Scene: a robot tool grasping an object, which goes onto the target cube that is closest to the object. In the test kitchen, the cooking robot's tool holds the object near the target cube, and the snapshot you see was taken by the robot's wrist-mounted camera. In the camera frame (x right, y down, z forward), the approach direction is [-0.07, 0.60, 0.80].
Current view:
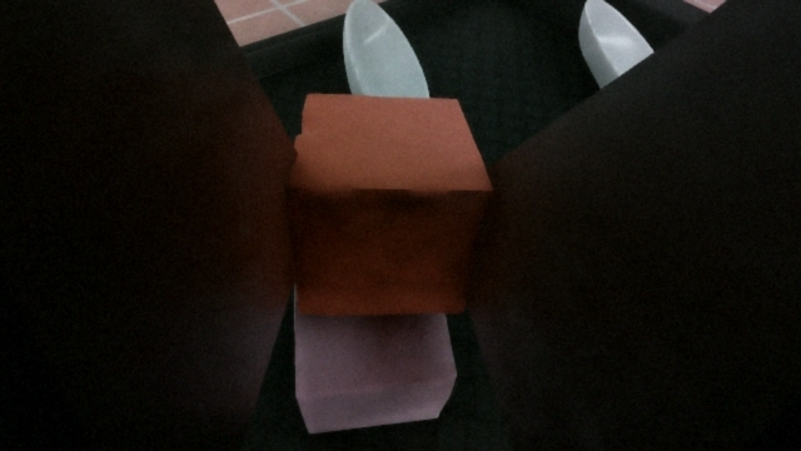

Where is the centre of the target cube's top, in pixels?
(370, 312)
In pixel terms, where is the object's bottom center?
(380, 254)
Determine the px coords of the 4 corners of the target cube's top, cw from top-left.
(293, 255), (431, 244), (460, 379), (291, 400)
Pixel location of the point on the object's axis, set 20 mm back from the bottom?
(384, 183)
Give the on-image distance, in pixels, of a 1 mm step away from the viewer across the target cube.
4.1
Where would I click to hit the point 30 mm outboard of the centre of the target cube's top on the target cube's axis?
(371, 236)
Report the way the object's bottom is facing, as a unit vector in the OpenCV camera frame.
[-0.07, 0.77, 0.63]
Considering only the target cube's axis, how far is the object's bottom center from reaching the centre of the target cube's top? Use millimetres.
5.0 mm
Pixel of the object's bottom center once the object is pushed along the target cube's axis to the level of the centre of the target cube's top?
(379, 265)
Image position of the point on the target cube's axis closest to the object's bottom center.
(370, 302)
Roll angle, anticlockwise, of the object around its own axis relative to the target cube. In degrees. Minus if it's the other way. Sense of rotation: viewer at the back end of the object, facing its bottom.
-5
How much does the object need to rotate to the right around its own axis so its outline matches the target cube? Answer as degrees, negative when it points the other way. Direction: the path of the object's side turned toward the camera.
5
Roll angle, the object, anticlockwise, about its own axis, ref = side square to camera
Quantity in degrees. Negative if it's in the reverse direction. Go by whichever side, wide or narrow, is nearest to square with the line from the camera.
4
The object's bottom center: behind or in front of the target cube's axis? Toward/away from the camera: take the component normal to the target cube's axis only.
behind
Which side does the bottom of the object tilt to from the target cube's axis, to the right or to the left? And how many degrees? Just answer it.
0°
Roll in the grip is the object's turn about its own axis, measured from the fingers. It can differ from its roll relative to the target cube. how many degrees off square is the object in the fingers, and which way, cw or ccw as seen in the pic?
2° ccw
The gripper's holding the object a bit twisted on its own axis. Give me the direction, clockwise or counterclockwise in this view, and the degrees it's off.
Counterclockwise, 2°
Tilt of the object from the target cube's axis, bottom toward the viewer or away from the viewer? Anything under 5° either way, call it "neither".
toward
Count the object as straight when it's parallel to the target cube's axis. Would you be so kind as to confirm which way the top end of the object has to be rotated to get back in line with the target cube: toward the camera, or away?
Toward
